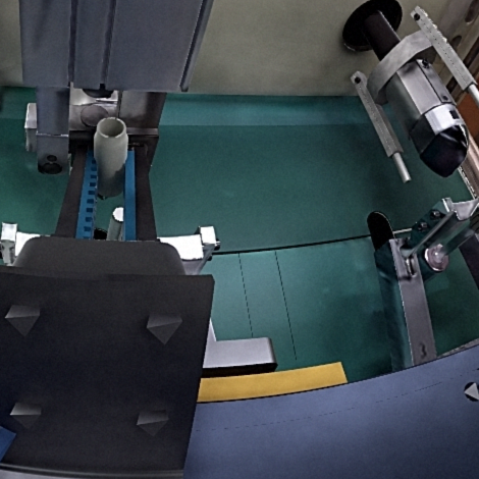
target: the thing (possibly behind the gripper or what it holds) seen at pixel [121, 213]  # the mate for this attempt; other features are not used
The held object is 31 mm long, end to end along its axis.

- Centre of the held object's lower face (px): (109, 185)
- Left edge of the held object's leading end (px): (94, 183)
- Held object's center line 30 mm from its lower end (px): (111, 128)
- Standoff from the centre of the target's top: 20.5 mm
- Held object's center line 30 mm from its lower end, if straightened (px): (118, 136)

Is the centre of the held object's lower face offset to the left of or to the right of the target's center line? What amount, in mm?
Left, 6.6 mm

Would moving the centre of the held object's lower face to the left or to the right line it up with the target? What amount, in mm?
Right, 6.6 mm

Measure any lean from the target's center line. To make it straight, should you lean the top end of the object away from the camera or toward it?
toward

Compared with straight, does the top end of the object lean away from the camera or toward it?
away

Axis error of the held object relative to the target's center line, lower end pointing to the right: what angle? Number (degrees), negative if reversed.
5.1
